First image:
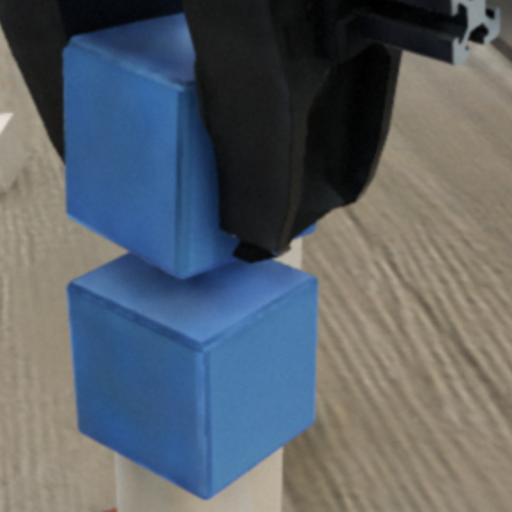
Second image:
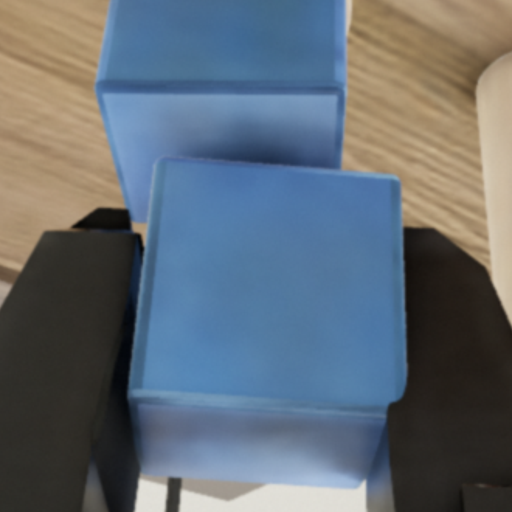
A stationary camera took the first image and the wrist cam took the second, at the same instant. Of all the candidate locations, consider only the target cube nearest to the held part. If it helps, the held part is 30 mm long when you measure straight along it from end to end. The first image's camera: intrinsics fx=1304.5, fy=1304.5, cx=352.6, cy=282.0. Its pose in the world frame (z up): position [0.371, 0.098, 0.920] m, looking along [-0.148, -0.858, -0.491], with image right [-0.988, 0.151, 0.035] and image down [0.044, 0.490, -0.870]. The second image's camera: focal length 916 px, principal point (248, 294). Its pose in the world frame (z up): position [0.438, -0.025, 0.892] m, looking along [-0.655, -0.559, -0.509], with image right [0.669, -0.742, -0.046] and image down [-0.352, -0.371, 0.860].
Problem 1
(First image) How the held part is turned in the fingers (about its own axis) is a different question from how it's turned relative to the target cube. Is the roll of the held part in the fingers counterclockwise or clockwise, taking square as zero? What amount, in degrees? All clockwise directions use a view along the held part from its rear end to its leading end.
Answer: Clockwise, 5°

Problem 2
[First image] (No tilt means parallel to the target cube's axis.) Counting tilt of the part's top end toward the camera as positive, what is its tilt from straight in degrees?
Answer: -2°

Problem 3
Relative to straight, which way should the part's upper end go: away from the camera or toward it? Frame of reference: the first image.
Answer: Its upper end should go toward the camera.

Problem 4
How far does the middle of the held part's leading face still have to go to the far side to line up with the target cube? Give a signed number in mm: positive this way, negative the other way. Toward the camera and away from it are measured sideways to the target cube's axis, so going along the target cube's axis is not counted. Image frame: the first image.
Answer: -7.9

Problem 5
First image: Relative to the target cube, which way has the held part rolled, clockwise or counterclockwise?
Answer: Clockwise

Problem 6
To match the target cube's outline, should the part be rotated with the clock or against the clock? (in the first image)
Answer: against

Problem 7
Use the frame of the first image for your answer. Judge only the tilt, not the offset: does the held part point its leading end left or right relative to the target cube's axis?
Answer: Left
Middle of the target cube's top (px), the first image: (193, 279)
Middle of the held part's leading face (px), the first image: (191, 225)
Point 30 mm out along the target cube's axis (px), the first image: (188, 100)
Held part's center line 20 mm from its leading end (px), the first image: (195, 107)
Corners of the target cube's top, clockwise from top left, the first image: (60, 282), (185, 220), (323, 276), (202, 348)
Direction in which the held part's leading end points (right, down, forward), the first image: [-0.08, 0.89, 0.45]
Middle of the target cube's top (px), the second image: (226, 164)
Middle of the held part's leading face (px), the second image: (268, 225)
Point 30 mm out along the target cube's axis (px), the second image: (210, 377)
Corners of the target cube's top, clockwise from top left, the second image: (90, 86), (349, 87), (338, 229), (127, 226)
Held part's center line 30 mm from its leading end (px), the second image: (257, 449)
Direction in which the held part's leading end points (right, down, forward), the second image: [0.05, -0.89, 0.45]
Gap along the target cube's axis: 5.4 mm
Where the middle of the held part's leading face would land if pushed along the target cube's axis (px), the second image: (269, 192)
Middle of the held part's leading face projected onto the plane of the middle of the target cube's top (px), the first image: (192, 255)

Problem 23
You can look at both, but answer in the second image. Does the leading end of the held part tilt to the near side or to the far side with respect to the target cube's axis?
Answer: Near side

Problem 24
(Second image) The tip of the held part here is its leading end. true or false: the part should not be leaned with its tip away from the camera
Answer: false

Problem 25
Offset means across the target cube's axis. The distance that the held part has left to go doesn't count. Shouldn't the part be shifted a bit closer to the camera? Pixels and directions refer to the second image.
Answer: Yes

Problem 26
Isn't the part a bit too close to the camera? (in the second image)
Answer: No

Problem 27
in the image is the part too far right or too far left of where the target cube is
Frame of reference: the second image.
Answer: too far right
